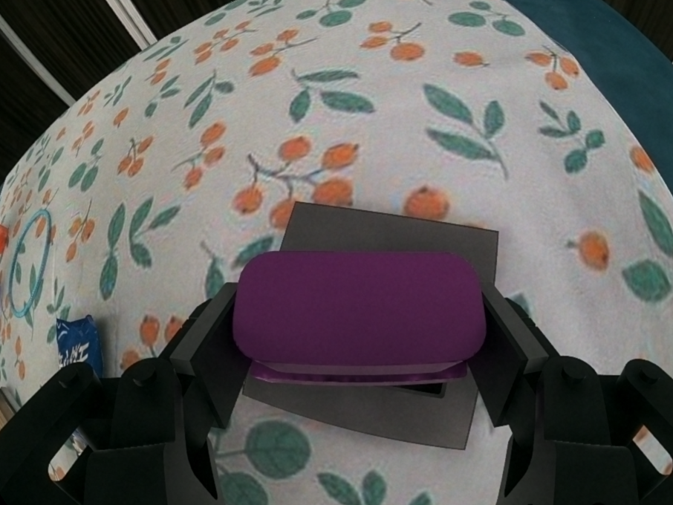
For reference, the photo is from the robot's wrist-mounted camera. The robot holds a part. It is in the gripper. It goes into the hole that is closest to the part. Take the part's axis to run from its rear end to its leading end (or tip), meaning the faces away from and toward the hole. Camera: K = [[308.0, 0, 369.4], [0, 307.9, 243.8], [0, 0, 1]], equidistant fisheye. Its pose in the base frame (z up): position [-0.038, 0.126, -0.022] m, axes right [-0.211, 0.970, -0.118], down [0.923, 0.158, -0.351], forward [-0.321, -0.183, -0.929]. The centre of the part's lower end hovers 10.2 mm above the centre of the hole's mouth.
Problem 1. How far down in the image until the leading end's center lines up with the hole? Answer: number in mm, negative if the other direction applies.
-1
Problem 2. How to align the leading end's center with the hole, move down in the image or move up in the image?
Up
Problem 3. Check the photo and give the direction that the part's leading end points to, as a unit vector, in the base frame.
[0.18, -0.12, -0.98]
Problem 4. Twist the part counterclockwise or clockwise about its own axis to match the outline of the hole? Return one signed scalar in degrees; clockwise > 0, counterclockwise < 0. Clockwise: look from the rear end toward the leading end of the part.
13
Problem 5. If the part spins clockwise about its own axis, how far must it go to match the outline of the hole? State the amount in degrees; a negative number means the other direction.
13
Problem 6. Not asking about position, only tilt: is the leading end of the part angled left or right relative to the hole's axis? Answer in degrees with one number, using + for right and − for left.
-9
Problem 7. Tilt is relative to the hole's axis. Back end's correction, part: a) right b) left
b
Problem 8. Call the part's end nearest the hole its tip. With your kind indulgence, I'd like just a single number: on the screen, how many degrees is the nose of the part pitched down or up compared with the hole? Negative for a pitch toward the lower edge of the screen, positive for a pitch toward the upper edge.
-9°
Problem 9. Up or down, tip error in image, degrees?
Down 9°
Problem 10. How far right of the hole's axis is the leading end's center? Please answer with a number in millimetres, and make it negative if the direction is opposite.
-2
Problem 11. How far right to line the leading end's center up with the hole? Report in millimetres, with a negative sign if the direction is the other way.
2
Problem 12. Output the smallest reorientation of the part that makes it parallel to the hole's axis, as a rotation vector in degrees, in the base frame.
[7, 11, 0]
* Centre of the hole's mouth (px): [367, 339]
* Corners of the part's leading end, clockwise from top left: [274, 296], [442, 297], [449, 381], [267, 381]
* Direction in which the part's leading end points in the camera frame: [-0.04, 0.49, 0.87]
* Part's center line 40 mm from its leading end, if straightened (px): [331, 332]
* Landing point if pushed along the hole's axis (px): [362, 342]
